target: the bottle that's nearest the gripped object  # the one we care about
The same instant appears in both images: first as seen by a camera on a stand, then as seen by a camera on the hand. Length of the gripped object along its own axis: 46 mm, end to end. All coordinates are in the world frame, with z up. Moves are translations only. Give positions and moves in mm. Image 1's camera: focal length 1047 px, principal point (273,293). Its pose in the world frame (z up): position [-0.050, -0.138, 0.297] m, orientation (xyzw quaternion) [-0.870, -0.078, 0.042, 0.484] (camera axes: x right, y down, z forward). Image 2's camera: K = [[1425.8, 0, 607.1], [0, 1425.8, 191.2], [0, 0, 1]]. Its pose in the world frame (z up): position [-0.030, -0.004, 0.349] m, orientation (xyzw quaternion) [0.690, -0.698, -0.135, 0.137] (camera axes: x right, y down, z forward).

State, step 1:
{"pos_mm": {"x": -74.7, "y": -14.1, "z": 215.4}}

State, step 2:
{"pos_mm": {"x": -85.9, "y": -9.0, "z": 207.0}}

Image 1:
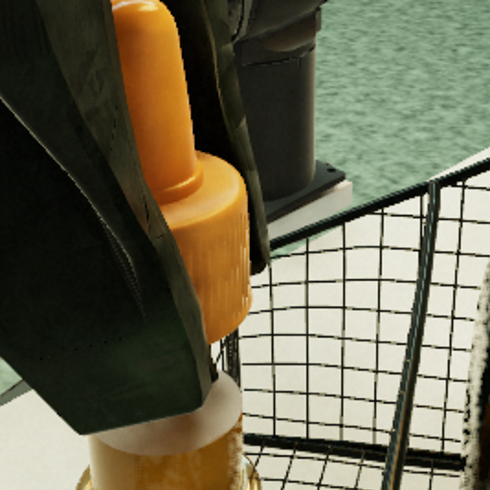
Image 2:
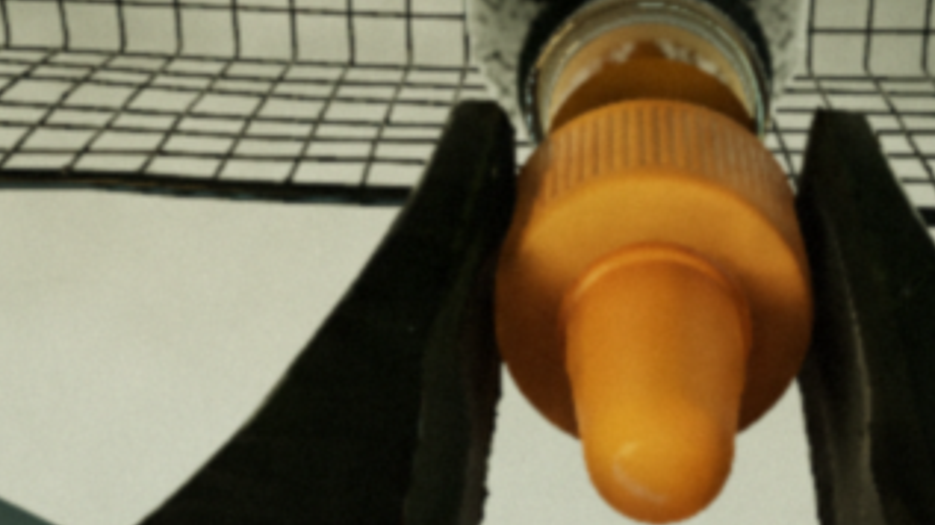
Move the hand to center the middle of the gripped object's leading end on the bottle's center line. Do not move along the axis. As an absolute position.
{"x": -84.3, "y": -9.7, "z": 207.0}
